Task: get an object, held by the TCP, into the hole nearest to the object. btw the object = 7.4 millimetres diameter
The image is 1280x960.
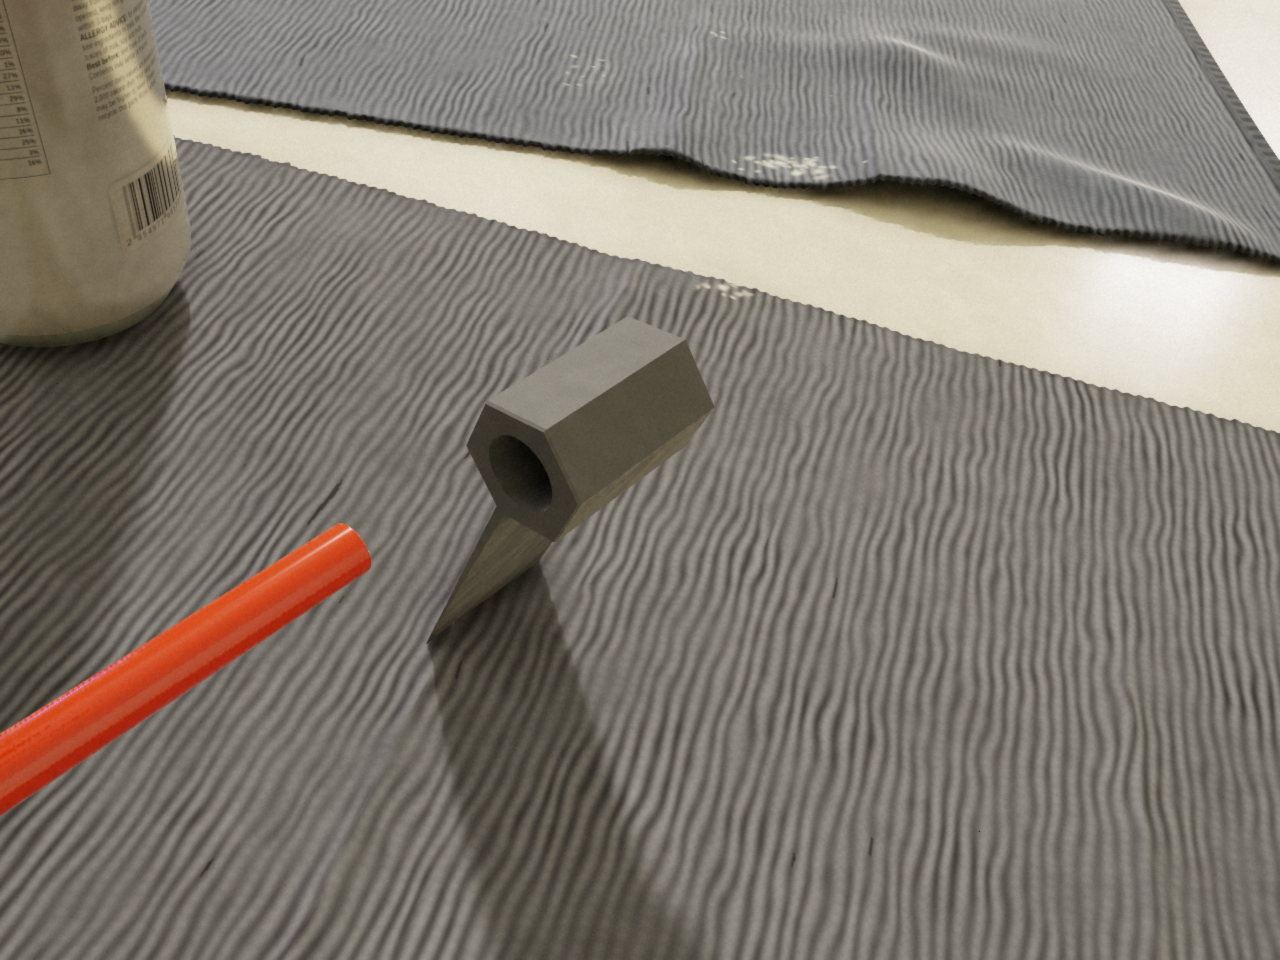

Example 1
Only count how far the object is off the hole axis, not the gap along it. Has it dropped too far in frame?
No

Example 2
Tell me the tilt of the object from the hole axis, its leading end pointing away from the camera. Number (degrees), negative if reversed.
+1

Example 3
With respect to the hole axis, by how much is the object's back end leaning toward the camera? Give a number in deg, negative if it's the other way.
+1

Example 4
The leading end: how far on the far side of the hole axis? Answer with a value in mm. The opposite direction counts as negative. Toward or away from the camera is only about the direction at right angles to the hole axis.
+1.3

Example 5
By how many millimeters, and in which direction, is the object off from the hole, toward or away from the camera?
1.3 mm away from the camera
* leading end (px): (353, 546)
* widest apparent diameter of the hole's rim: 88 px
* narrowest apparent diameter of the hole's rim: 46 px
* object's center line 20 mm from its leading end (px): (222, 631)
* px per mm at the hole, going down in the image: 6.9
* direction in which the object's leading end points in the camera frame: [0.64, -0.47, 0.61]
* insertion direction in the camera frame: [0.65, -0.48, 0.60]

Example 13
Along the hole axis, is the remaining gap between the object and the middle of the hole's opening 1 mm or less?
no
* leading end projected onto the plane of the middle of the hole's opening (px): (500, 452)
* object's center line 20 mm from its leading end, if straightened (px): (222, 631)
